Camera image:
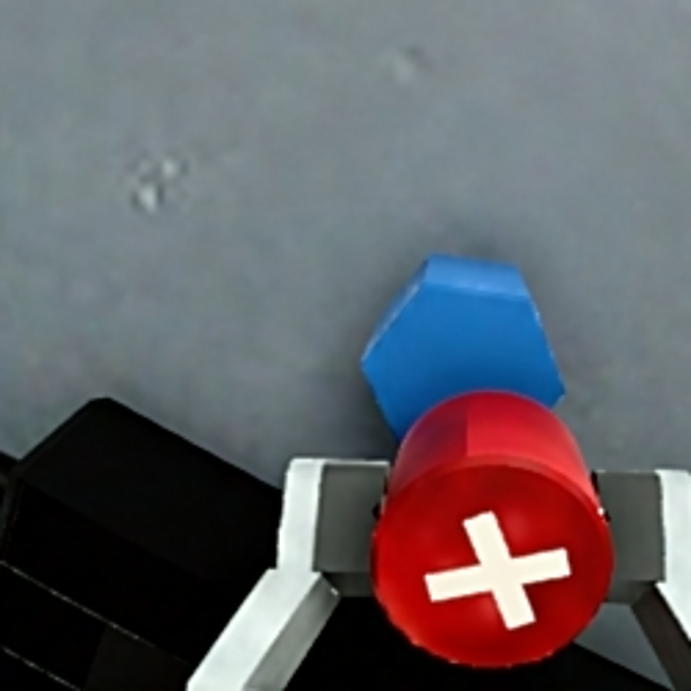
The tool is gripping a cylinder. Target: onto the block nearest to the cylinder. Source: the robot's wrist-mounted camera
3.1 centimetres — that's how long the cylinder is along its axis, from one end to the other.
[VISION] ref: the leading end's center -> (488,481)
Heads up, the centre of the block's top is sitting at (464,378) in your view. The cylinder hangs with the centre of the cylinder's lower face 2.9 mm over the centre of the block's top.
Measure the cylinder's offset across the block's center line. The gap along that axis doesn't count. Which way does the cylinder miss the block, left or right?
right
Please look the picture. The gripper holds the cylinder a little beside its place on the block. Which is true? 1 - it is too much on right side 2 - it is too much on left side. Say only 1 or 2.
1
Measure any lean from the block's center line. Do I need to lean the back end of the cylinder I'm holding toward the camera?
No.
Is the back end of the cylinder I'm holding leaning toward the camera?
Yes.
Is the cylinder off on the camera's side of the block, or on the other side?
the other side
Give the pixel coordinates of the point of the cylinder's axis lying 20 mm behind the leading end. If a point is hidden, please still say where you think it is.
(490,535)
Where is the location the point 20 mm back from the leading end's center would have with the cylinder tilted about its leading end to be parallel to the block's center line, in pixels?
(494,544)
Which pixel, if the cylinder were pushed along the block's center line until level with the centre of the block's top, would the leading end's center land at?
(488,473)
